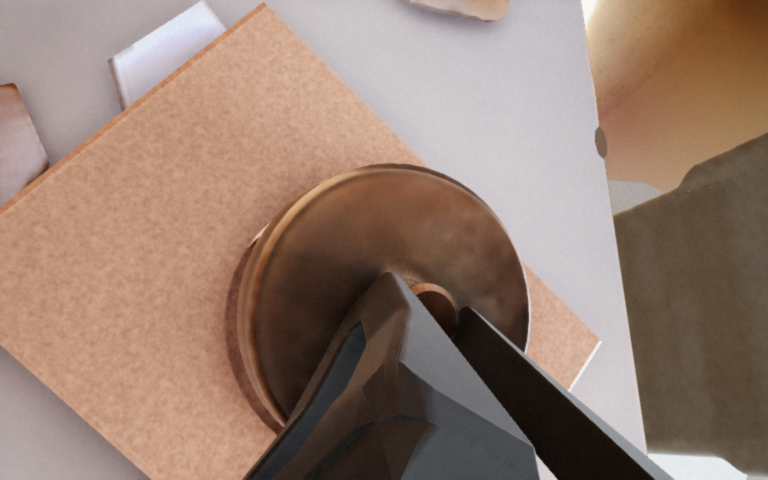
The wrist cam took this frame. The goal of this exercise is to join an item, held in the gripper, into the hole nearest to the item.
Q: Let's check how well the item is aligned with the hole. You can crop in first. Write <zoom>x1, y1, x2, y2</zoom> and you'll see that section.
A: <zoom>170, 50, 600, 480</zoom>
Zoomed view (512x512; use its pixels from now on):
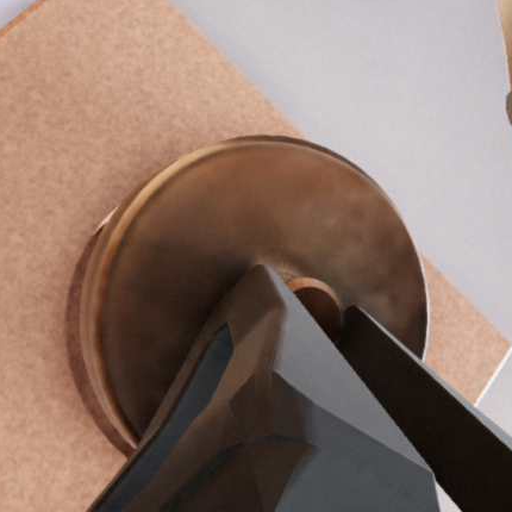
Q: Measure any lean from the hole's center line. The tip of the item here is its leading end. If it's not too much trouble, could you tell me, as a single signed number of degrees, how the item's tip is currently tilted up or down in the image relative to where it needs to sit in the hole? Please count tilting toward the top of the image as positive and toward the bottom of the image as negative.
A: +11°
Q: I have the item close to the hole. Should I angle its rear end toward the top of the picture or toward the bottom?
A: Top
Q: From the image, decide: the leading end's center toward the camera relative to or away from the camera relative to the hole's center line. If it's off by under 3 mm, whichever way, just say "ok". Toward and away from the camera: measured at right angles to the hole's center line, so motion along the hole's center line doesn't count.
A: ok
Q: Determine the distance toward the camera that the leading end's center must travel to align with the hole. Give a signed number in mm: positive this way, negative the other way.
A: +0.1
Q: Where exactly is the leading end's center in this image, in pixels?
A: x=249, y=313
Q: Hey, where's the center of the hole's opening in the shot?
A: x=227, y=324
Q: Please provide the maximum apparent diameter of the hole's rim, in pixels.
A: 322
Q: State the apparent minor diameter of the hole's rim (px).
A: 301
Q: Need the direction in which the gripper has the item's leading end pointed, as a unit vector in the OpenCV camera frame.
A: [-0.38, 0.05, 0.93]
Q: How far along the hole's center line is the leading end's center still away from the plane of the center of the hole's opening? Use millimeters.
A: 14.1 mm
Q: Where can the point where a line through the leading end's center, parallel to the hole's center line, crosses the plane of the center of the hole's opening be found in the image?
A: x=226, y=323
